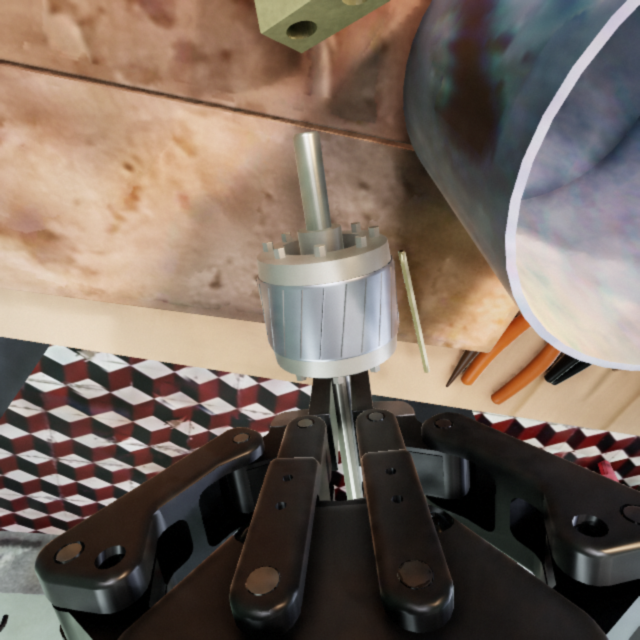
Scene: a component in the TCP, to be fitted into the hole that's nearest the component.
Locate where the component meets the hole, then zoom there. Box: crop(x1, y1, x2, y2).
crop(100, 0, 410, 310)
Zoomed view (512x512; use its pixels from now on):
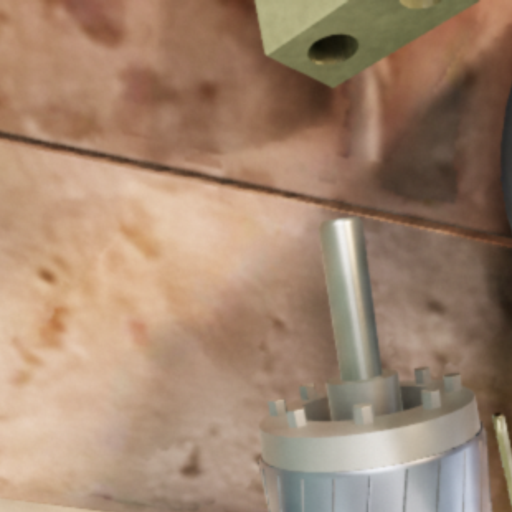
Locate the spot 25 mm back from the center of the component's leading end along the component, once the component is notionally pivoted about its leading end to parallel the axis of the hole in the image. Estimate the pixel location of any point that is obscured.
x=365, y=359
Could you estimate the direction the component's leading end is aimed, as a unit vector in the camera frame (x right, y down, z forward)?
[-0.14, -0.92, -0.35]
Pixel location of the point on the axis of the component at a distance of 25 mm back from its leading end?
x=359, y=360
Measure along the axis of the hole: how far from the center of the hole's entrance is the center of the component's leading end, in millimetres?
28.4 mm
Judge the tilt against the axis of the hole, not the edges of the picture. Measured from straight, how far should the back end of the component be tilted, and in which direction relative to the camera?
16°, toward the camera
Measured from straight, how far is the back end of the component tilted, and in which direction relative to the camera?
16°, away from the camera
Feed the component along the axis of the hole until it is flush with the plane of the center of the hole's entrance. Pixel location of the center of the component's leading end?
x=309, y=54
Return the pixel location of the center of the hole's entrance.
x=333, y=50
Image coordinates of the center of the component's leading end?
x=339, y=219
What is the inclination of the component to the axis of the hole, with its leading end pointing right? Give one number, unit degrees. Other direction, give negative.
+3
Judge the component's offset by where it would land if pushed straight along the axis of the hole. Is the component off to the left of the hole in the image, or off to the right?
It's off to the left.
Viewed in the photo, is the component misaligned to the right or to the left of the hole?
Left
